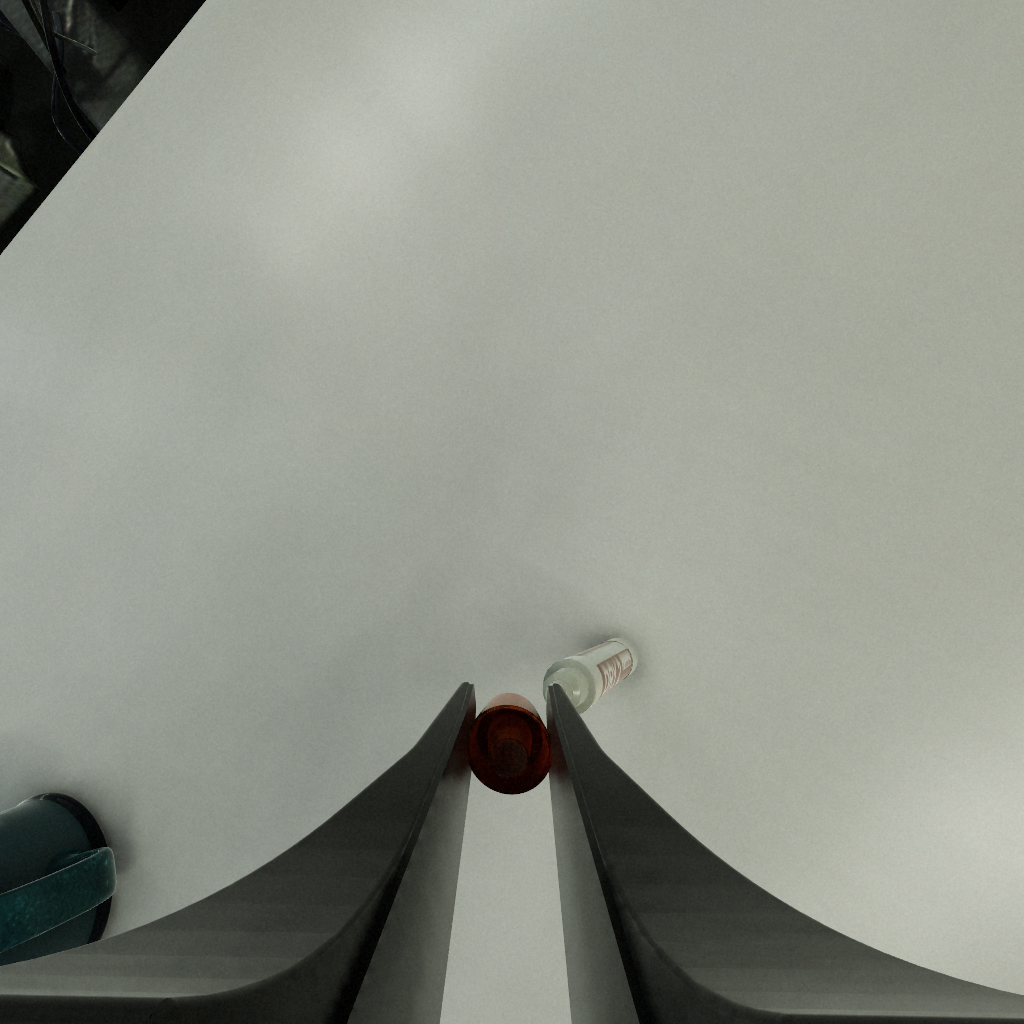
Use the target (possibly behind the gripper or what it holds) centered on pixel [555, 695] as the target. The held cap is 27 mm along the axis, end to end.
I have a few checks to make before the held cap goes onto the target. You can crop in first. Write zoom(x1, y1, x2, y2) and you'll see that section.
zoom(390, 620, 570, 800)
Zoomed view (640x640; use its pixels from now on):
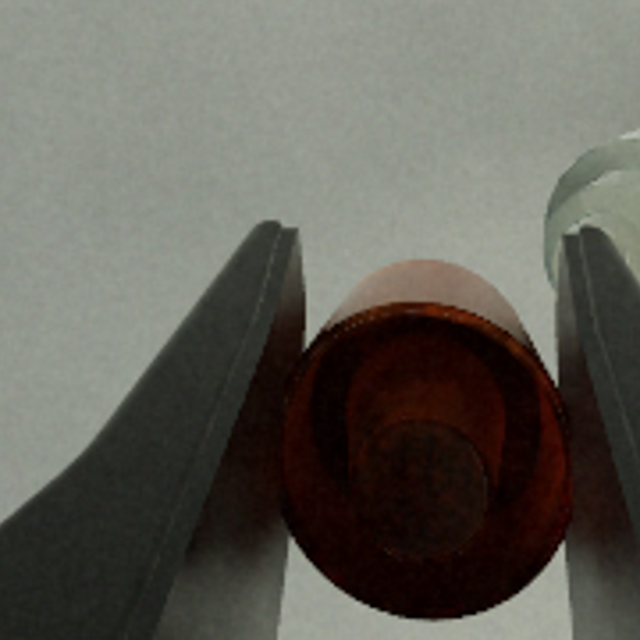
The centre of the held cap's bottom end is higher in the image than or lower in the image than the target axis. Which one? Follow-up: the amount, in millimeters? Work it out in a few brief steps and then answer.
Leading end at (429, 364), target at (589, 268)
Gap along the axis ≈ 24.0 mm
Pushed straight on, it lands at (521, 303)
Its miss has a component of 38.8 px toward the bottom of the picture
Scale that way ≈ 12.77 px/mm
Offset = 38.8 / 12.77 = 3.0 mm
Answer: Lower, 3.0 mm
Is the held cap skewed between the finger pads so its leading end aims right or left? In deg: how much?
Right, 3 degrees
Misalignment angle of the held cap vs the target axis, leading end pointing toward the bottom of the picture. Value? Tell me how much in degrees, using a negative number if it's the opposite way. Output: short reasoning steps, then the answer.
Leading end at (429, 364)
20 mm back along its center line: (405, 461)
If it were straight, that would be at (327, 431)
The difference has a component of 26.2 px toward the bottom of the picture
At about 17.19 px/mm, that's 26.2 / 17.19 = 1.5 mm
Its tail end leans asin(1.5 / 20) = 4° that way, so its leading end points toward the top of the picture
Answer: -4
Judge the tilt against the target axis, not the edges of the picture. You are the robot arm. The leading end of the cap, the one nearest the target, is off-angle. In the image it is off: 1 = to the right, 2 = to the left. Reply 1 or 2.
2
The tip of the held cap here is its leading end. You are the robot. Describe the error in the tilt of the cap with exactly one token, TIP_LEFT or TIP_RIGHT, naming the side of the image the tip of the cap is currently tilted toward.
TIP_LEFT
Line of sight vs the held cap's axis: 17 degrees
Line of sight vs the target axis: 17 degrees
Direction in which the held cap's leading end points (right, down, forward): [0.07, 0.07, 1.00]
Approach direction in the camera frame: [0.31, 0.14, 0.94]
